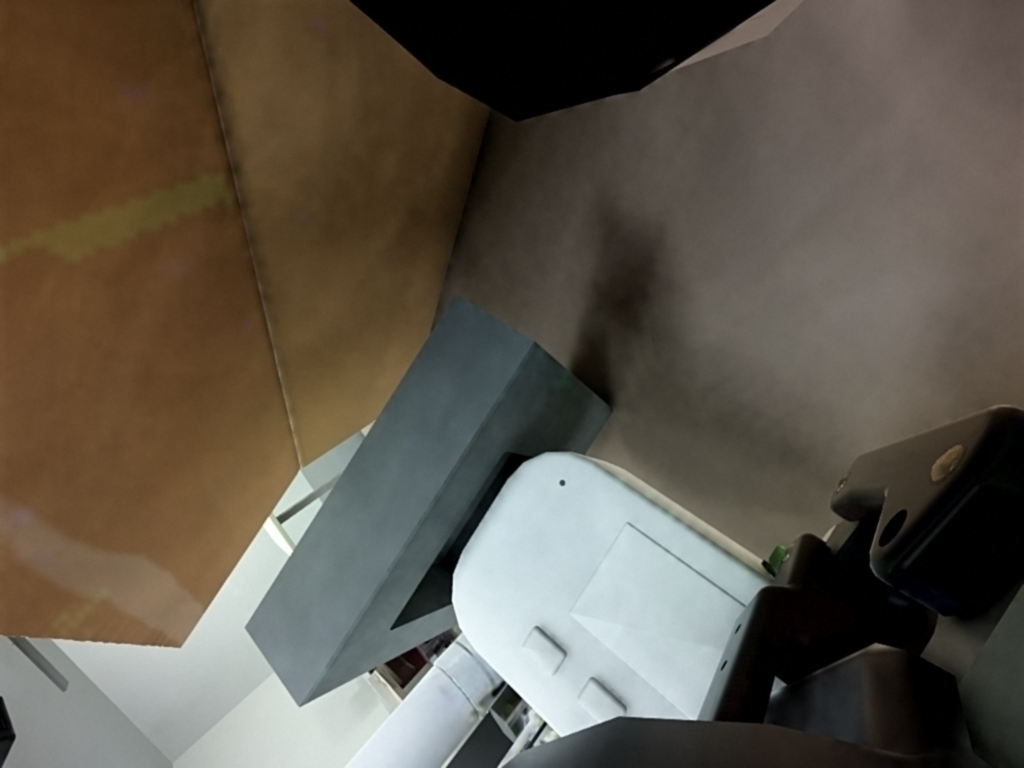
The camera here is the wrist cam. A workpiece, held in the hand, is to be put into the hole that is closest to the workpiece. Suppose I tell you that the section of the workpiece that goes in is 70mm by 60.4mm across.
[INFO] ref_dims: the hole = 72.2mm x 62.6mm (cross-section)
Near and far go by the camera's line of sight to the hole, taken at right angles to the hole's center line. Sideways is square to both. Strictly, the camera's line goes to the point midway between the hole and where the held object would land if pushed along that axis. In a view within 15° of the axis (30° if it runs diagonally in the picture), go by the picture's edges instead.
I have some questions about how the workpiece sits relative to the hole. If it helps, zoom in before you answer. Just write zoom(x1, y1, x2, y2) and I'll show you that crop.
zoom(440, 268, 940, 768)
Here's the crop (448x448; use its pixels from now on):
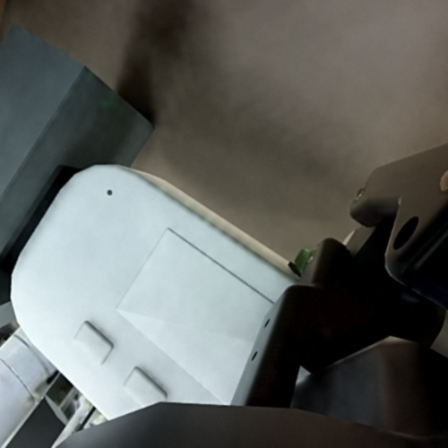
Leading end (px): (68, 218)
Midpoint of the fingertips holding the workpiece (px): (264, 372)
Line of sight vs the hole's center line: 73°
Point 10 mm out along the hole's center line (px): (58, 253)

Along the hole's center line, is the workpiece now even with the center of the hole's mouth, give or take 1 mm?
No
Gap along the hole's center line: 5.2 mm
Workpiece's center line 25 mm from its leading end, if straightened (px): (115, 256)
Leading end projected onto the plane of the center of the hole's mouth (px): (59, 210)
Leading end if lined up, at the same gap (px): (50, 246)

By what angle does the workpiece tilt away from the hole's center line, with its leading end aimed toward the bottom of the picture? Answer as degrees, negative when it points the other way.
1

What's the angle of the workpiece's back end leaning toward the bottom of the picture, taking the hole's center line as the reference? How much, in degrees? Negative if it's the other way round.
-1

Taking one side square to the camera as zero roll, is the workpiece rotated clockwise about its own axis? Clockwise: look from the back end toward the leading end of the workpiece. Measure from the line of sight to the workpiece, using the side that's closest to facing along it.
No

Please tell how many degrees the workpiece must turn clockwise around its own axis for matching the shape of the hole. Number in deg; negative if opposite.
0

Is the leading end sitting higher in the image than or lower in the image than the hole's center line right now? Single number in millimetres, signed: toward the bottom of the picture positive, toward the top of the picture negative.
-14.0

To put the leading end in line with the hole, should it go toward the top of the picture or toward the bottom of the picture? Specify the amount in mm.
Down, 14.0 mm
